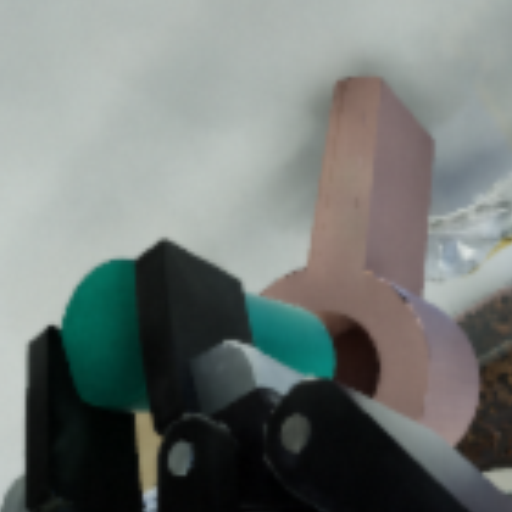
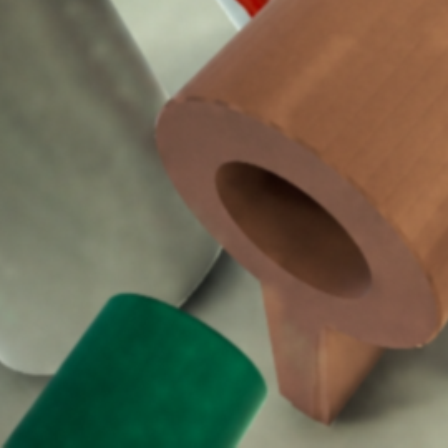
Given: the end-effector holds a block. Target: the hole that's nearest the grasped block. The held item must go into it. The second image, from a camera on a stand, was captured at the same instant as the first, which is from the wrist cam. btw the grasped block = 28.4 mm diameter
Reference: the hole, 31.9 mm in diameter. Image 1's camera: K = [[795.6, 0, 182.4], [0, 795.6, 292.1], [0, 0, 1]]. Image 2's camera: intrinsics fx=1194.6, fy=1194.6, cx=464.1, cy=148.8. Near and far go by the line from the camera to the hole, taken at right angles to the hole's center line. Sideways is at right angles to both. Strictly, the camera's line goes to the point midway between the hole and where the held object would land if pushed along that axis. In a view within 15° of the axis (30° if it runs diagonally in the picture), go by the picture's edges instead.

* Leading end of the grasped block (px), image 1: (284, 363)
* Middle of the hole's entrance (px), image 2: (292, 232)
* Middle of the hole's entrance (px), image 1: (322, 368)
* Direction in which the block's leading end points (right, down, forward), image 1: [0.62, 0.16, 0.76]
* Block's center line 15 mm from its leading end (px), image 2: (134, 430)
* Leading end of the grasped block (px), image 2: (190, 346)
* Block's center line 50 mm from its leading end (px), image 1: (148, 338)
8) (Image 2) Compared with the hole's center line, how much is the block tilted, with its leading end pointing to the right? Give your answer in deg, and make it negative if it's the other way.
-7
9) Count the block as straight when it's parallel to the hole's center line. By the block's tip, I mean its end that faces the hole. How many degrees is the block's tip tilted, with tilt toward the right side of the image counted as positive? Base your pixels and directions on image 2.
-7°
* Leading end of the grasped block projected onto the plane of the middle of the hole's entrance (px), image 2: (290, 230)
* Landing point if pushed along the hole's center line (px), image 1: (323, 370)
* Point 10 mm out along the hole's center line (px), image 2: (254, 277)
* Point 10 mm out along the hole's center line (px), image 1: (307, 366)
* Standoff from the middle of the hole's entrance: 25.1 mm
